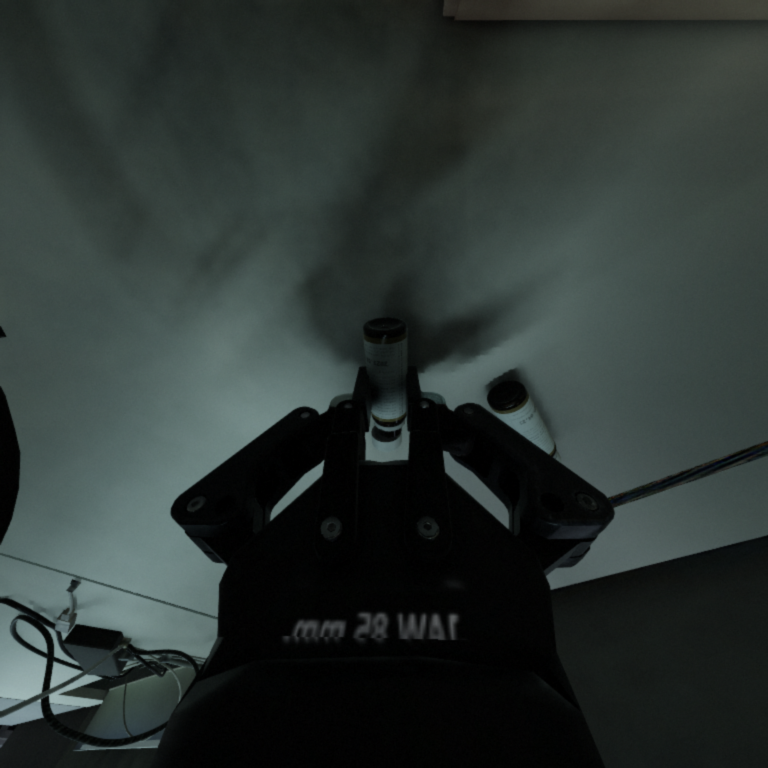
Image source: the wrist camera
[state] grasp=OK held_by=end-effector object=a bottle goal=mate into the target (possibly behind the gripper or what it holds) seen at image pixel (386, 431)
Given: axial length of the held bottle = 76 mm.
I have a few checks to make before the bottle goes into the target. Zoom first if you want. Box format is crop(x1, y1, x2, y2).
crop(300, 330, 440, 470)
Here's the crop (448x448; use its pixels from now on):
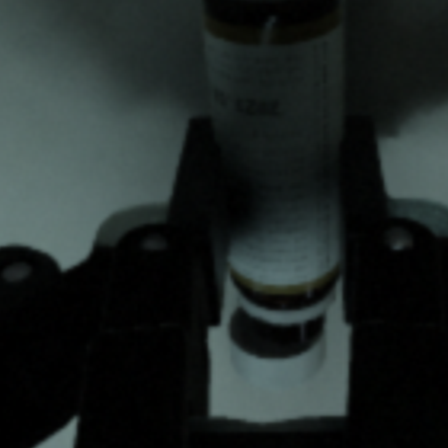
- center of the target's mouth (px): (276, 324)
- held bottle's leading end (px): (288, 318)
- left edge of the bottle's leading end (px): (250, 320)
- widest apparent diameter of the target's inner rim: 81 px
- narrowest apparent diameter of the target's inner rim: 56 px
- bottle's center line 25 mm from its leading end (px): (283, 226)
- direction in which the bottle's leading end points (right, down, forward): [0.05, 0.83, 0.55]
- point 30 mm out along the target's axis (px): (270, 214)
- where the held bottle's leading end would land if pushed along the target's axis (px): (288, 329)
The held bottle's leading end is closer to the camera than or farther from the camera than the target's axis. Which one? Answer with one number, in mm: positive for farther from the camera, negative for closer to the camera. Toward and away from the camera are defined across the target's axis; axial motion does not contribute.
-1.9
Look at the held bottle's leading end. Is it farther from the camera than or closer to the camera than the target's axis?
closer
